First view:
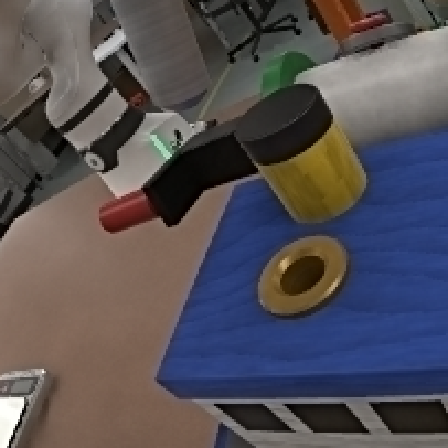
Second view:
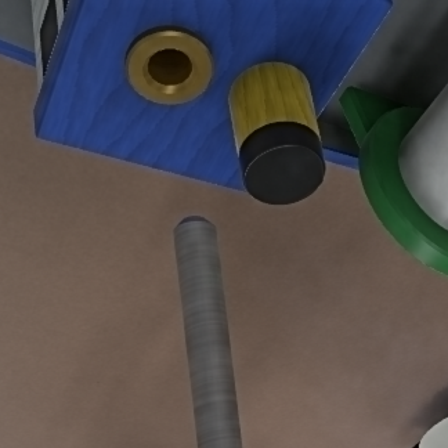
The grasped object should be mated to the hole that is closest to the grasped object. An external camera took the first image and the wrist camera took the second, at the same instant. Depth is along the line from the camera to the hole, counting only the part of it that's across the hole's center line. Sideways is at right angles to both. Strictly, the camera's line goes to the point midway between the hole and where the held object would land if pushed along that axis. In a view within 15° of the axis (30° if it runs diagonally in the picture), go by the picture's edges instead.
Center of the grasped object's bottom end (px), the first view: (186, 103)
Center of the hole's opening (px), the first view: (299, 271)
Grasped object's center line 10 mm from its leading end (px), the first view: (160, 35)
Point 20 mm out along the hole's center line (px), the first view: (234, 185)
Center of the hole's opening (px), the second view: (170, 71)
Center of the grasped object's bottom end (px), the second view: (193, 220)
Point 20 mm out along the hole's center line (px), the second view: (182, 153)
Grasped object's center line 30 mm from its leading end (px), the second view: (212, 382)
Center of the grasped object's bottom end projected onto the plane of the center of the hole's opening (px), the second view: (173, 77)
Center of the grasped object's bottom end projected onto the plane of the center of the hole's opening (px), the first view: (307, 265)

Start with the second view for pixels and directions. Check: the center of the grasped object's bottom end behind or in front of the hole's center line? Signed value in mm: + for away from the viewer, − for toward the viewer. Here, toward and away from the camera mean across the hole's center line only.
1.5

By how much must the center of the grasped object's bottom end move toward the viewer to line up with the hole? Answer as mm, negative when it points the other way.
1.5

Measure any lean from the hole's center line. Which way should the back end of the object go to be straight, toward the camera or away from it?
Toward the camera, by 16°.

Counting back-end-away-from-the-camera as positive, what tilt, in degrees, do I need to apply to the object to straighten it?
-16 degrees

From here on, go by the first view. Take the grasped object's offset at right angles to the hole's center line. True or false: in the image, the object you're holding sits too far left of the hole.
False
